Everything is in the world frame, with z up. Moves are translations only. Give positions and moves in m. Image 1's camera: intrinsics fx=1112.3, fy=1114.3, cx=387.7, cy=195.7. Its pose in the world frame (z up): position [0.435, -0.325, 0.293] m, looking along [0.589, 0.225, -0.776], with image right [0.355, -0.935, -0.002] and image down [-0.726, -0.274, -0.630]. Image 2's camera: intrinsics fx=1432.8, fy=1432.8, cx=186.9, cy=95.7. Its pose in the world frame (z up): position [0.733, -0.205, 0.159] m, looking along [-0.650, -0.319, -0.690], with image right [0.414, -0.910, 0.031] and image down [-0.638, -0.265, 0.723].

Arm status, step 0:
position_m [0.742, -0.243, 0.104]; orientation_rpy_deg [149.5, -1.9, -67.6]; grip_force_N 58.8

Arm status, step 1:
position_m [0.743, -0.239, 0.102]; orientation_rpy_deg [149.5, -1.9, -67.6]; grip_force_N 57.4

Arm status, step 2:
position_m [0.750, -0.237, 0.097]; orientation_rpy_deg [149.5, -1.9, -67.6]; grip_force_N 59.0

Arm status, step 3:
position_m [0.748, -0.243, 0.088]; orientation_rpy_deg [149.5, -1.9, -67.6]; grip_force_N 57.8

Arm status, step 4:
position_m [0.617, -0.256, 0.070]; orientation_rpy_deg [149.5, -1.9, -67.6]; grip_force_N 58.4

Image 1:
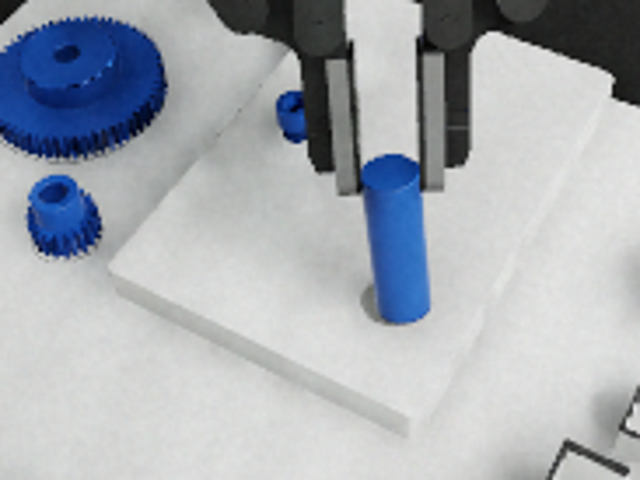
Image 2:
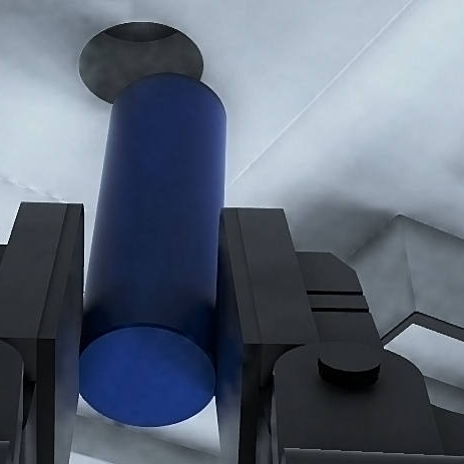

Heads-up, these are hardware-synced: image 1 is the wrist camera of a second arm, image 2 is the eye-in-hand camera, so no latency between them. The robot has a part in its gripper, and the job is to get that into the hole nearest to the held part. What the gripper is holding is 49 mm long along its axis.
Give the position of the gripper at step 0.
[0.742, -0.243, 0.104]
